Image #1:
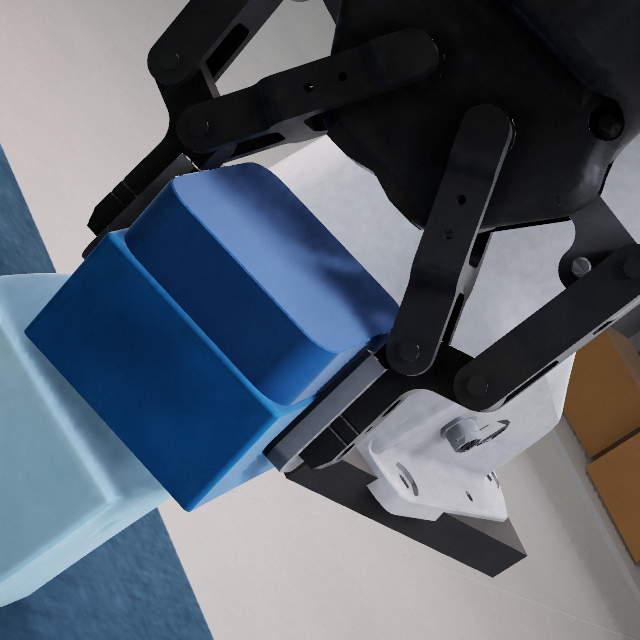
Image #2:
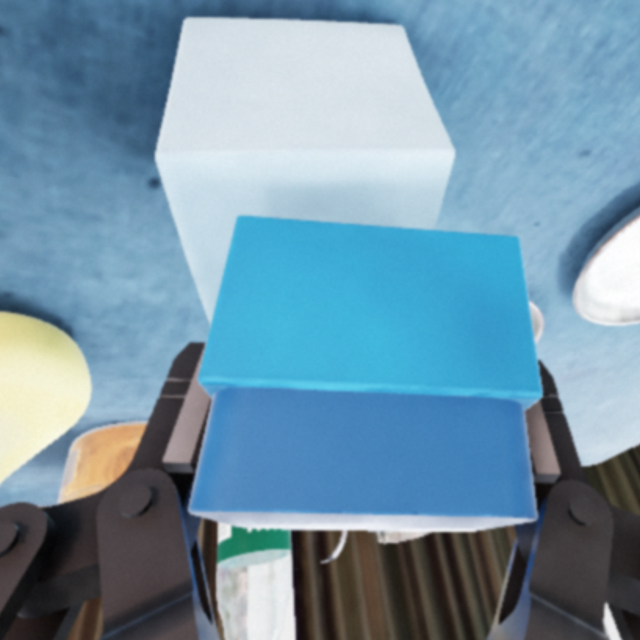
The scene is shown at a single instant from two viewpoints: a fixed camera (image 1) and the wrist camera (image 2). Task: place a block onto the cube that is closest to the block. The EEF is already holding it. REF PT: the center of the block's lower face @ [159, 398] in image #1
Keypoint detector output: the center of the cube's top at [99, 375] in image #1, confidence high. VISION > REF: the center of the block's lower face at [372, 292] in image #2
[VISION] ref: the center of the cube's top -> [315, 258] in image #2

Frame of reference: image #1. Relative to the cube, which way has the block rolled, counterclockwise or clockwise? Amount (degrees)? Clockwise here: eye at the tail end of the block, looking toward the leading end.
counterclockwise, 2 degrees

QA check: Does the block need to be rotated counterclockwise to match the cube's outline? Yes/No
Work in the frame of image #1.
No

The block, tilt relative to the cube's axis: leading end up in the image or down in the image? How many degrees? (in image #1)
down, 12 degrees

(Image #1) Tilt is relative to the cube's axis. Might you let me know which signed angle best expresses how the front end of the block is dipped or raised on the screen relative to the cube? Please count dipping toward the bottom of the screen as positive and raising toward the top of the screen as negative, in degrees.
+12°

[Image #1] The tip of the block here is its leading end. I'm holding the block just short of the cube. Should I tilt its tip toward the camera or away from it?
Toward the camera.

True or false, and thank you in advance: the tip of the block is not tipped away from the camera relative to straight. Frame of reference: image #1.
False

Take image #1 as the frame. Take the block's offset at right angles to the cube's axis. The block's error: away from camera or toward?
Toward the camera.

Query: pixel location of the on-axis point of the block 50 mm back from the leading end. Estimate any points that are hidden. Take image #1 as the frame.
[279, 267]

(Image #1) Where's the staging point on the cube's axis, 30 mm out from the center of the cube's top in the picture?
[188, 313]

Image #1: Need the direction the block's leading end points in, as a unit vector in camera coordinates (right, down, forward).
[-0.63, 0.68, 0.37]

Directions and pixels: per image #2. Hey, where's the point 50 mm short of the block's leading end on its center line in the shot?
[363, 496]

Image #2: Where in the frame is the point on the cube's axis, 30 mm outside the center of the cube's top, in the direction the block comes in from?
[325, 353]

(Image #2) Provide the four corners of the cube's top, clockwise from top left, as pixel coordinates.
[152, 161], [454, 155], [412, 315], [210, 335]

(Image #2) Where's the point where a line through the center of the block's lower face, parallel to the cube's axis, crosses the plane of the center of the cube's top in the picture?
[366, 259]

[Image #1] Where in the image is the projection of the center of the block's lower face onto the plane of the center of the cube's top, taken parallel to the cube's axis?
[125, 422]
